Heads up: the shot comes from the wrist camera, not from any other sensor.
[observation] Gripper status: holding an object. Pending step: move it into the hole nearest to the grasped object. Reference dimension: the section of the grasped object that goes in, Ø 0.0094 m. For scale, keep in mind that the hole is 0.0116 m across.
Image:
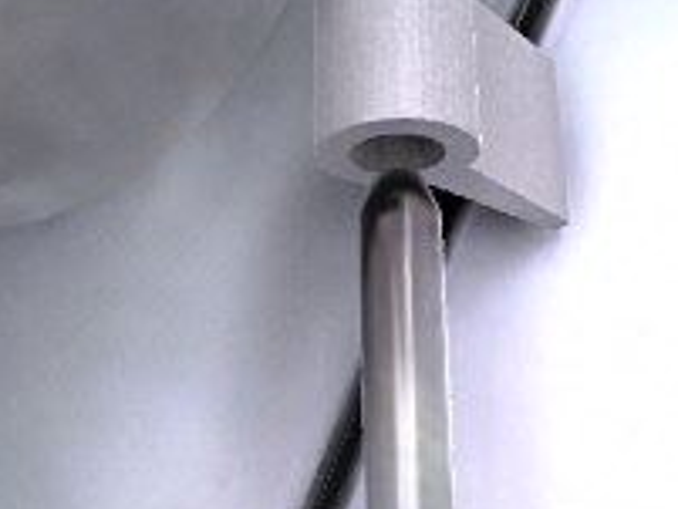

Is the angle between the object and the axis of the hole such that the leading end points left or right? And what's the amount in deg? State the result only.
0 deg
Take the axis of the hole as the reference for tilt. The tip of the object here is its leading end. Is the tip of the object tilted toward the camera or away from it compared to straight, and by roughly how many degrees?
Away from the camera, 5°
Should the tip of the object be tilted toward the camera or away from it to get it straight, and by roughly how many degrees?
Toward the camera, 5°
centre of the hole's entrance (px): (397, 154)
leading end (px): (398, 179)
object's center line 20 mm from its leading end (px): (403, 340)
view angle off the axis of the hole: 66 deg
